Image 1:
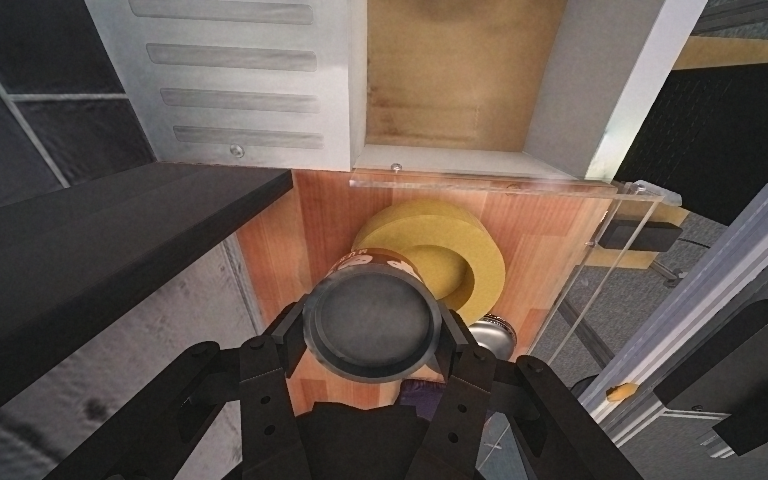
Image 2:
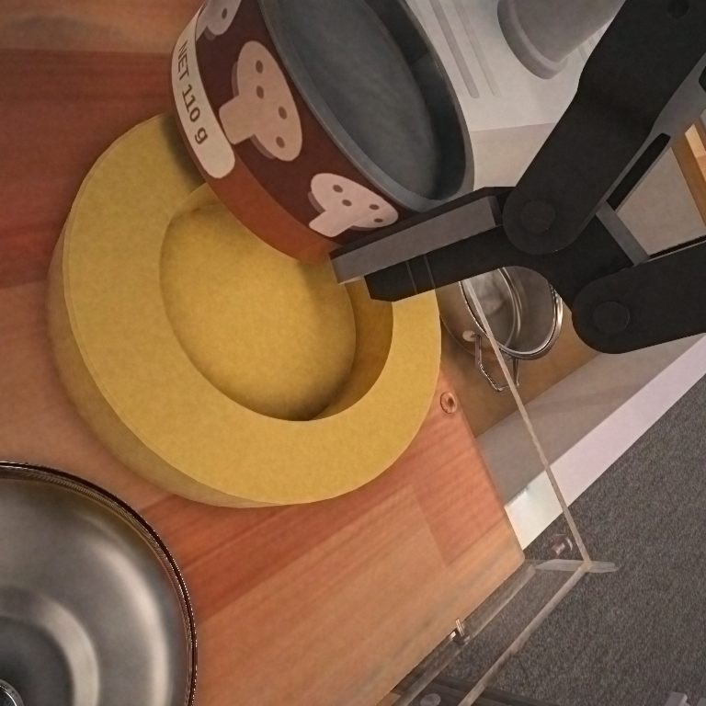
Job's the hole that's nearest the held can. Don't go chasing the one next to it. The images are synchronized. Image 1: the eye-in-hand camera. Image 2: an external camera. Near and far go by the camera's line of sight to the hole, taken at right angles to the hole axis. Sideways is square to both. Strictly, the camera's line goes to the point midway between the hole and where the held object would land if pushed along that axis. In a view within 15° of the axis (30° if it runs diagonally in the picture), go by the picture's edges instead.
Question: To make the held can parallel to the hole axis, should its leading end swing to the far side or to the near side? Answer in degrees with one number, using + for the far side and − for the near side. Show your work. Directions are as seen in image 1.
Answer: Leading end at x=374, y=295
30 mm back along its center line: x=371, y=328
If it were straight, that would be at x=370, y=339
The difference has a component of 9.8 px to the near side
At about 1.37 px/mm, that's 9.8 / 1.37 = 7.2 mm
Its rear end leans asin(7.2 / 30) = 14° that way, so its leading end points to the far side
Answer: -14
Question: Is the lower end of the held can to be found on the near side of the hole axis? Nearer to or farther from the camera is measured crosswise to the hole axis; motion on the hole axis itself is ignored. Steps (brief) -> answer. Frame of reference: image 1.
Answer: Image 1: leading end at x=374, y=295, hole at x=423, y=287
Image 2: leading end at x=284, y=144, hole at x=290, y=291
Let g be the gap along the axis, d the offset away from image 1's camera, and s the offset to the right in image 1
s ≈ -30.4 mm
In image 1 it looks 1.9 mm out along the axis: 0.67 g + 0.73 d + 0.1 s = 1.9
In image 2 it looks 18.5 mm out along the axis: 0.59 g - 0.8 d - 0.13 s = 18.5
Solving: g = 15.1 mm, d = -7.1 mm
Answer: Yes
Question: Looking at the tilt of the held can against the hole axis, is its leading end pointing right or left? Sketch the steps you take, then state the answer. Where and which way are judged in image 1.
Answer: Leading end at x=374, y=295
30 mm back along its center line: x=371, y=328
If it were straight, that would be at x=370, y=339
The difference has a component of 2.2 px right
At about 2.05 px/mm, that's 2.2 / 2.05 = 1.1 mm
Its rear end leans asin(1.1 / 30) = 2° that way, so its leading end points left
Answer: Left
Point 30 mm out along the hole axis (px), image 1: x=428, y=323
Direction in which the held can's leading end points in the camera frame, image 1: [0.02, -0.30, 0.95]
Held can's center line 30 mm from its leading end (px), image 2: x=381, y=67
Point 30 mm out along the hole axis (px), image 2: x=360, y=243
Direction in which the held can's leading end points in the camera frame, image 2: [-0.73, 0.30, 0.61]
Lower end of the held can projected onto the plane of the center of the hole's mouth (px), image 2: x=256, y=176
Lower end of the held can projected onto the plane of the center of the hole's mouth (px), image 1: x=376, y=279
